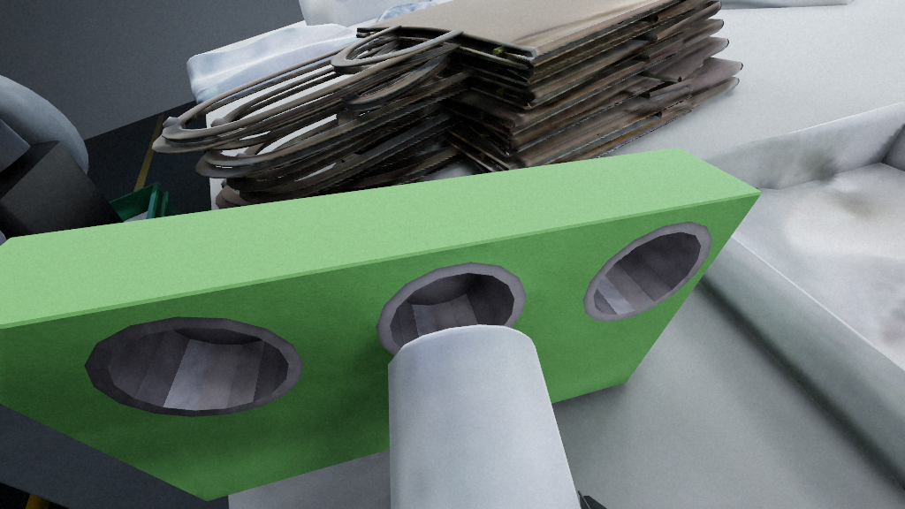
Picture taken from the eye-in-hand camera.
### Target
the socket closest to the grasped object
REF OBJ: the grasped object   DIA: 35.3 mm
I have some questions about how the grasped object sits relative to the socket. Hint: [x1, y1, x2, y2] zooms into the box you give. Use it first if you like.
[280, 69, 720, 509]
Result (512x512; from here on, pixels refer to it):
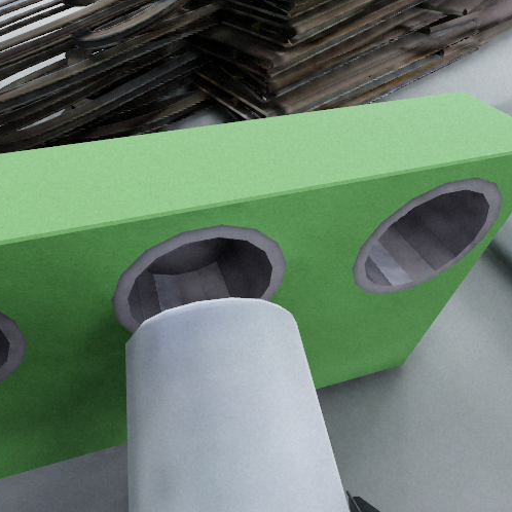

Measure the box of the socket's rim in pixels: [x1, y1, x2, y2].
[128, 238, 272, 334]

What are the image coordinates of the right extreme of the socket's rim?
x=272, y=268

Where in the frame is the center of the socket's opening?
x=202, y=291

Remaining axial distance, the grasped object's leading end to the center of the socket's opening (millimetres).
12.6 mm

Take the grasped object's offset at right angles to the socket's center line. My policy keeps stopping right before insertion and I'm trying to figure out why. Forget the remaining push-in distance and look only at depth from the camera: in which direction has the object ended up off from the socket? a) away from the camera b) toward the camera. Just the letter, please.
b

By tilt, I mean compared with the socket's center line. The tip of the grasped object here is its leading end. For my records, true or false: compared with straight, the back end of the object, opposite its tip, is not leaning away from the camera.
False

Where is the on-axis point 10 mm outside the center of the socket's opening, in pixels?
x=214, y=326

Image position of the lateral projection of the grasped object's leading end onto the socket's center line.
x=217, y=336

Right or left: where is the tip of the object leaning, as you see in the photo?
right

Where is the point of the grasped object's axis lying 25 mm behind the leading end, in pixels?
x=230, y=465

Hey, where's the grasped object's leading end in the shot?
x=210, y=327

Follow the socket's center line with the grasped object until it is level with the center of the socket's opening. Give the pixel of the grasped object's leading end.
x=196, y=282

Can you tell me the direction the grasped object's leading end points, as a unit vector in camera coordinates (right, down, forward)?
[-0.13, -0.82, 0.56]
